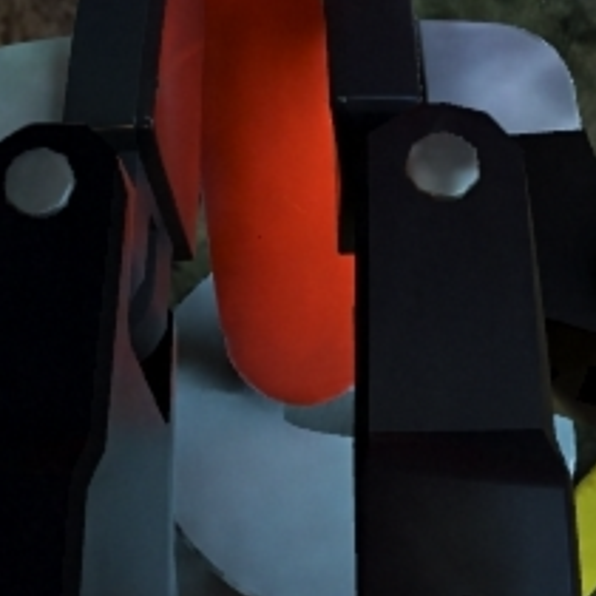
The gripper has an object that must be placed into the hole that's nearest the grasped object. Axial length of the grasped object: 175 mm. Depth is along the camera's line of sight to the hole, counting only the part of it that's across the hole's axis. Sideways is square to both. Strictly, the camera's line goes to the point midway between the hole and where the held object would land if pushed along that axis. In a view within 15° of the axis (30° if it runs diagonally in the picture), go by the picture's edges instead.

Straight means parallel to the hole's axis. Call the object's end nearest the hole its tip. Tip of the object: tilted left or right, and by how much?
Right by 17°
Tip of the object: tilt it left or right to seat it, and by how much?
Left by 17°
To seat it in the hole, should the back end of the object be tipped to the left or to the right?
right
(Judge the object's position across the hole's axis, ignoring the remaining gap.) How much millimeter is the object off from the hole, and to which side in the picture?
7.9 mm to the left
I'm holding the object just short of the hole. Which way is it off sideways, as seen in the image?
Left.
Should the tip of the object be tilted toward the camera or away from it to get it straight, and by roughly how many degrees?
Away from the camera, 5°
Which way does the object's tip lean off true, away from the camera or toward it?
Toward
